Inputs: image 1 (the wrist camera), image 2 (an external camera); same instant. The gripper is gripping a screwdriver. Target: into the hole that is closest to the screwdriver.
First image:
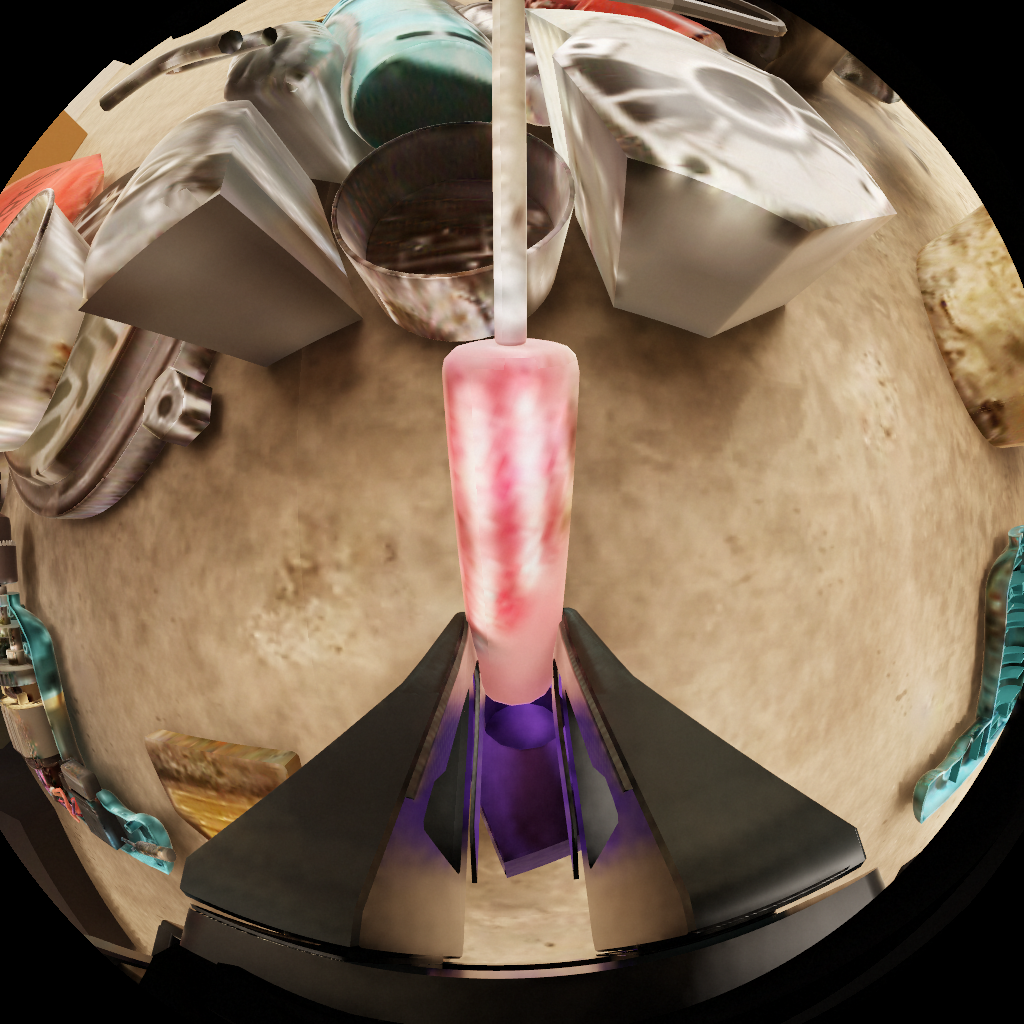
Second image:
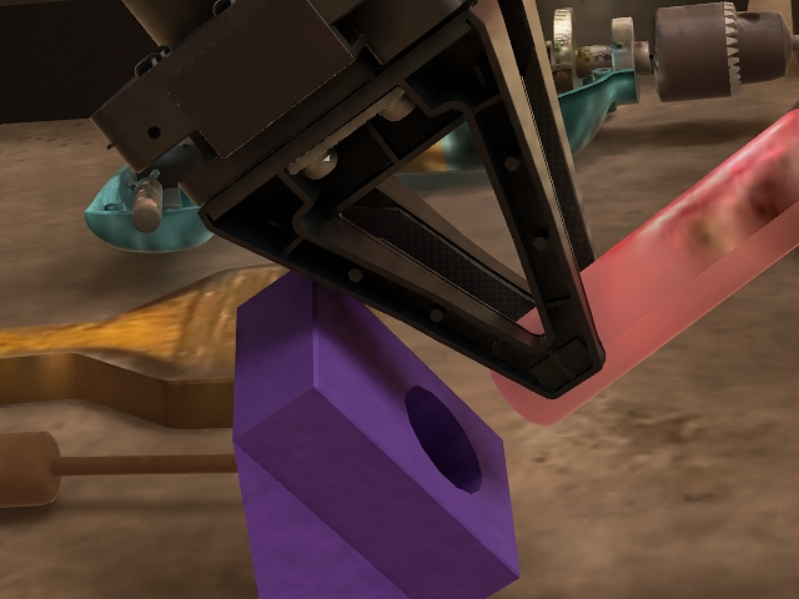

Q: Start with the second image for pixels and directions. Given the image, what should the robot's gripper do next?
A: Tilt the screwdriver's tail end 4° toward the bottom of the picture, pivoting on its leading end. Move the screwdriver 2.2 mm nearer to the camera. Then guide it straight in.
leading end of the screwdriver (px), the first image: (514, 676)
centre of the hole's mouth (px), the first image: (523, 712)
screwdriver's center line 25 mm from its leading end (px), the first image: (514, 614)
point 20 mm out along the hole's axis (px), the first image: (523, 671)
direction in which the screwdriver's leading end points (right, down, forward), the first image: [0.01, 0.84, 0.54]
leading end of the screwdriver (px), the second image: (514, 389)
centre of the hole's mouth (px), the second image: (443, 439)
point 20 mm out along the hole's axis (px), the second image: (520, 390)
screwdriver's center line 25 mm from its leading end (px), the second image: (606, 320)
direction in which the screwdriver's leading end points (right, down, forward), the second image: [-0.73, 0.58, 0.36]
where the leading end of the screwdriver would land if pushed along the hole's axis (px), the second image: (445, 434)
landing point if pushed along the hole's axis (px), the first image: (516, 713)
